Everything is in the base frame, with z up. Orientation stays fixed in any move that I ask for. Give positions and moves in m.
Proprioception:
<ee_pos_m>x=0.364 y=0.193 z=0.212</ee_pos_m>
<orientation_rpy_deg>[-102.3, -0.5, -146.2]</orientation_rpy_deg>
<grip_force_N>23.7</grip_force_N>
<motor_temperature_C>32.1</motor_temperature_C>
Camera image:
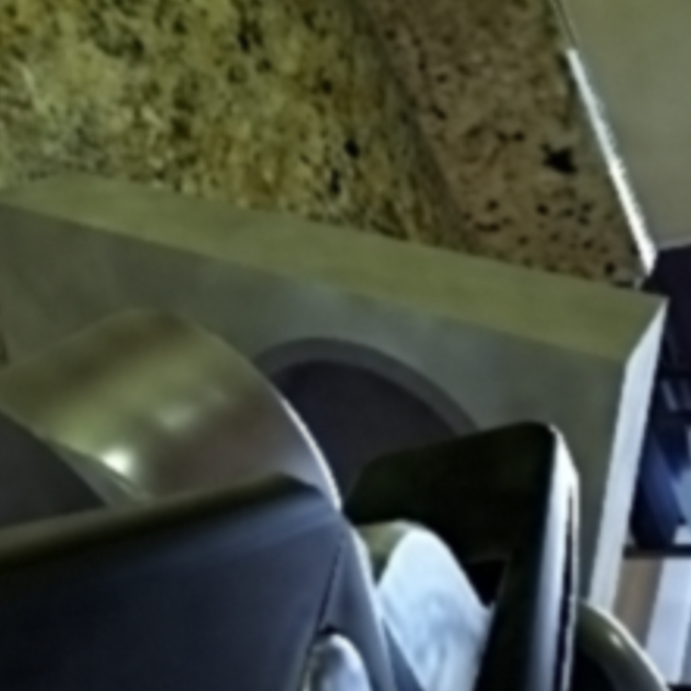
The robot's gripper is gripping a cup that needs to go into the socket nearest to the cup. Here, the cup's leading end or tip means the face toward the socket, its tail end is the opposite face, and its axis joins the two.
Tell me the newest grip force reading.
23.7 N
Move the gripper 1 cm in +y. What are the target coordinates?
x=0.364 y=0.203 z=0.212
